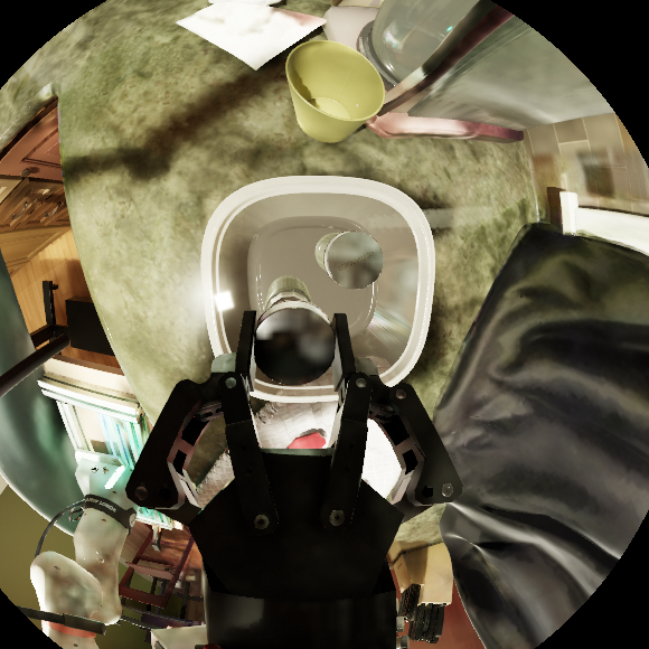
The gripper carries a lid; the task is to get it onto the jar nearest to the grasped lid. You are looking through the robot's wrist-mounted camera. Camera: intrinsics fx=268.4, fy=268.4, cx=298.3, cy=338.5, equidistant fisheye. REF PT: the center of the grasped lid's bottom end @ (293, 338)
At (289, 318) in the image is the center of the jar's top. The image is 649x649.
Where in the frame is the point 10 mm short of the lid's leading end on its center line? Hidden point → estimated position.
(294, 345)
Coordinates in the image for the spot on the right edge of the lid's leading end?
(333, 335)
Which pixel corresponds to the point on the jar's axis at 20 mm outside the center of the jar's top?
(290, 327)
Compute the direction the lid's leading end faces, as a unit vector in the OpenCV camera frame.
[-0.04, -0.35, 0.93]
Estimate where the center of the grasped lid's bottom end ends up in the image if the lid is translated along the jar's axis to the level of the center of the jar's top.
(290, 310)
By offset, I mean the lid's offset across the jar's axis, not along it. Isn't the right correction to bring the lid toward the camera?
No
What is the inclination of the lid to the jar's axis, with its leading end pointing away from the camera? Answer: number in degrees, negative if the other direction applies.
2
